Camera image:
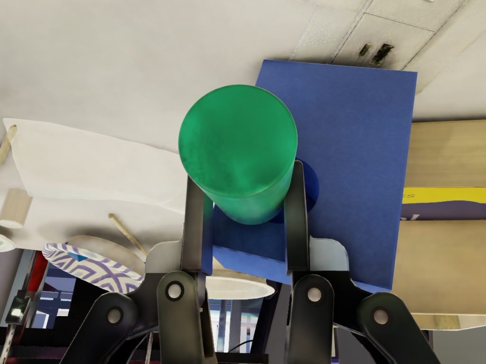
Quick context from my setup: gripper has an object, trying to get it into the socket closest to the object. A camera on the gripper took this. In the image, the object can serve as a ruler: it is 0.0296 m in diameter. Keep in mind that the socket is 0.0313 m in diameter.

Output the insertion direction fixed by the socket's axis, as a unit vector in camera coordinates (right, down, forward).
[0.18, 0.44, 0.88]
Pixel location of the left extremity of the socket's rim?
(244, 198)
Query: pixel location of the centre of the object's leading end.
(251, 188)
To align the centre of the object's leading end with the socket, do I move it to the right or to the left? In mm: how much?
right, 11.5 mm
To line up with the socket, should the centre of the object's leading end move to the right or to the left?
right
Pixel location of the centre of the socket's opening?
(280, 187)
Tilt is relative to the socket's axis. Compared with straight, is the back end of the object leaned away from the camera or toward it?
Toward the camera
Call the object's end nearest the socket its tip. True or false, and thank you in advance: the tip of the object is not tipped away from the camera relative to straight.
False
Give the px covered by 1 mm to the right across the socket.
2.4
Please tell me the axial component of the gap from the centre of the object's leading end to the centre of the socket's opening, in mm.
6.0 mm
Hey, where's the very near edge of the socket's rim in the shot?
(291, 222)
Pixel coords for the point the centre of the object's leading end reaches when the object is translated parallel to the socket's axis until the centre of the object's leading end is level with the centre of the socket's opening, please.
(254, 194)
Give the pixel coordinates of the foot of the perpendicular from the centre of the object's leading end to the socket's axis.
(279, 181)
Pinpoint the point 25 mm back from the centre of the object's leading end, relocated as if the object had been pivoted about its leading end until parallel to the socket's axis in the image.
(240, 157)
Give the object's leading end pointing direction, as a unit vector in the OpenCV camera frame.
[0.09, 0.22, 0.97]
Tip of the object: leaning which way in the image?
Left
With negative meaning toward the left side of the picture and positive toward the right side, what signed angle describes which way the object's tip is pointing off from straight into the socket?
-2°
